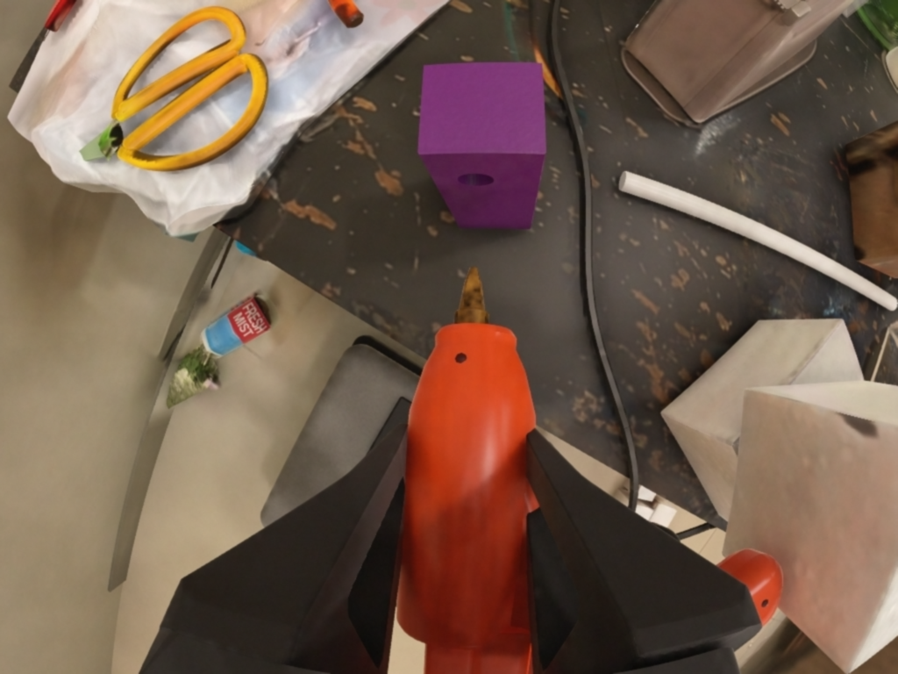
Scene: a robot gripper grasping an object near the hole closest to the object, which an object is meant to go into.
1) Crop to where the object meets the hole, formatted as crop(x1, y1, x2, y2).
crop(290, 140, 600, 450)
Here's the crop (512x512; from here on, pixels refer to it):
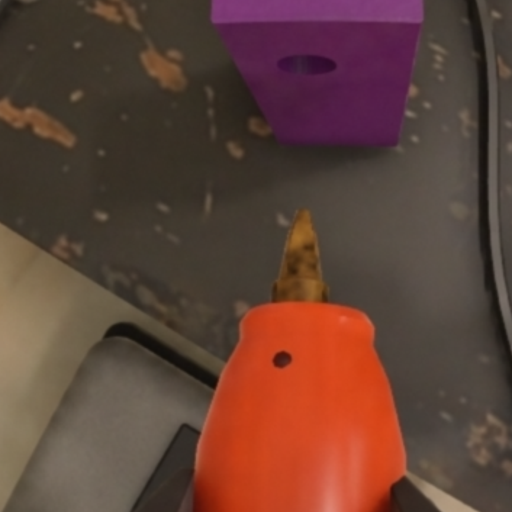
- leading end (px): (303, 211)
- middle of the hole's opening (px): (306, 65)
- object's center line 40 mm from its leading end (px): (292, 439)
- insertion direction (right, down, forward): [0.04, -1.00, -0.04]
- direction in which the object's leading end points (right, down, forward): [0.06, -0.97, 0.22]
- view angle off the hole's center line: 70°
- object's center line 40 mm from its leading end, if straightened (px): (294, 435)
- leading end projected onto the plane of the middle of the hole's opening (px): (307, 60)

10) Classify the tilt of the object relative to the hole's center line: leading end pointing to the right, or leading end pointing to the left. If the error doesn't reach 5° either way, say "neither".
neither

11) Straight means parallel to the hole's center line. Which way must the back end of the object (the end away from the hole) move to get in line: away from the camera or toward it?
Away from the camera

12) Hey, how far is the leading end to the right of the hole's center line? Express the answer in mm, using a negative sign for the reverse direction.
0.1

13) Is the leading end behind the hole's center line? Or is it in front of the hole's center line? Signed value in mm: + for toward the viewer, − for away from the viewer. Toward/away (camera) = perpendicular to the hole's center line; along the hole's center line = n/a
2.5
